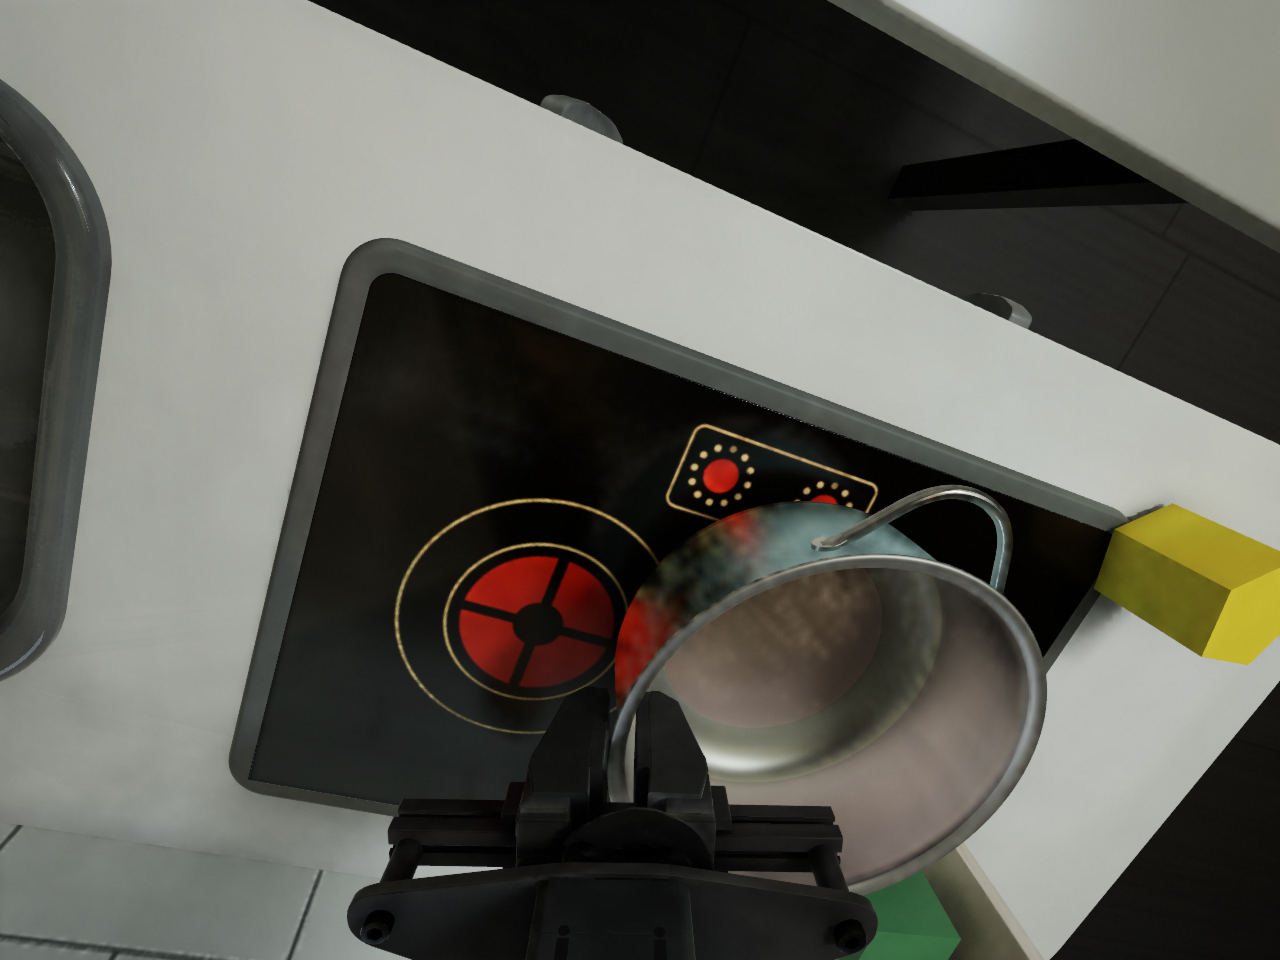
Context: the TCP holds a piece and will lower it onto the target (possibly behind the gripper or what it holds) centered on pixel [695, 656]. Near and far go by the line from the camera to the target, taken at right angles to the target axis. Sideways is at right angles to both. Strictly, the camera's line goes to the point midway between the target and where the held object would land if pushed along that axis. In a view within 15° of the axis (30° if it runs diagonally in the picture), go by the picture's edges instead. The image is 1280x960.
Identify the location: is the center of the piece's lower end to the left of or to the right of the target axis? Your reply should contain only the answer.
right
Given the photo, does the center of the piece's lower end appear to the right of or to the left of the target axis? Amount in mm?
right, 27 mm
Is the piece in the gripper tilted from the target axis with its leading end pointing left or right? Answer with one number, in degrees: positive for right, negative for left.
1
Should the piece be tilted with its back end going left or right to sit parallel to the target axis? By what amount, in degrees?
right, 1°
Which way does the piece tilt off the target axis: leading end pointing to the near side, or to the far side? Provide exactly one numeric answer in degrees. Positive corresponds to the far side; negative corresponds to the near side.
-1
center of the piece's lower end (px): (773, 638)
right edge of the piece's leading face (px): (902, 584)
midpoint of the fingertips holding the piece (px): (622, 723)
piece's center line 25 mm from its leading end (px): (797, 686)
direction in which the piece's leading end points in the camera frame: [-0.12, -0.38, 0.92]
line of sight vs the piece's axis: 40°
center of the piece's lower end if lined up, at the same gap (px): (699, 666)
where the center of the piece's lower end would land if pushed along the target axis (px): (768, 628)
